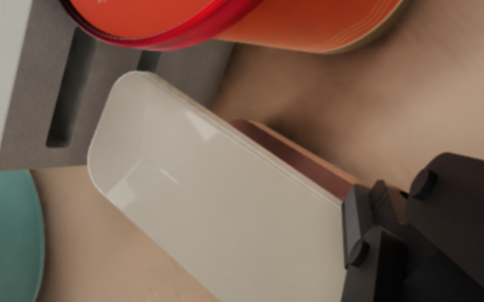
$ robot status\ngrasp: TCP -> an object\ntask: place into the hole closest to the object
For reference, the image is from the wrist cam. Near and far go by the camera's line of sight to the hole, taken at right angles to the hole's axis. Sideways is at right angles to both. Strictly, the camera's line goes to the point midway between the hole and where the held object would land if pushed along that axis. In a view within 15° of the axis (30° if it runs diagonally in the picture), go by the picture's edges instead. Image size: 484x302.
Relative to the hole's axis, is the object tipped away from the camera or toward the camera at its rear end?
Away
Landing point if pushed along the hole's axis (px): (72, 91)
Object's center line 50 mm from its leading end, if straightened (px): (190, 188)
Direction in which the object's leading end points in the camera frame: [-0.77, -0.52, 0.37]
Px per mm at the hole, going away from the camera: 2.1
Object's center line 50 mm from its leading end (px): (202, 195)
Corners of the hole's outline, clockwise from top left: (76, 24), (101, 29), (68, 147), (44, 148)
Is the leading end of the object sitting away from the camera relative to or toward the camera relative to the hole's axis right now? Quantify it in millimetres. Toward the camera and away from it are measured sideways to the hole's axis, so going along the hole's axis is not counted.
Away, 0.5 mm
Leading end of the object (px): (105, 118)
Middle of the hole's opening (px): (72, 90)
